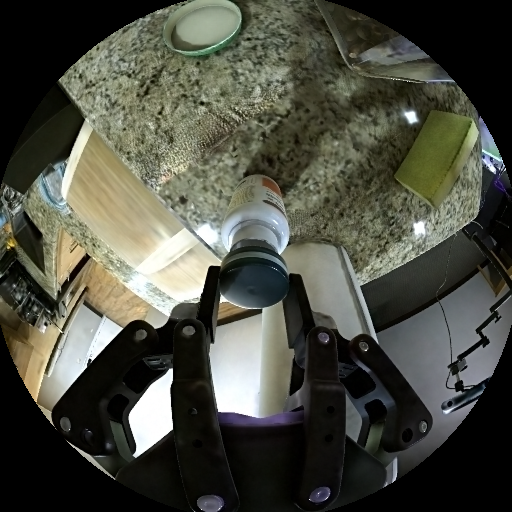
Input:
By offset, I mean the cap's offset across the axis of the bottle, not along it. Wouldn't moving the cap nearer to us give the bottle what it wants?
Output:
Yes
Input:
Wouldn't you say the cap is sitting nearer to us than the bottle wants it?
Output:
No
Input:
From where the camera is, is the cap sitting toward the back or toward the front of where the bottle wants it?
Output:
back
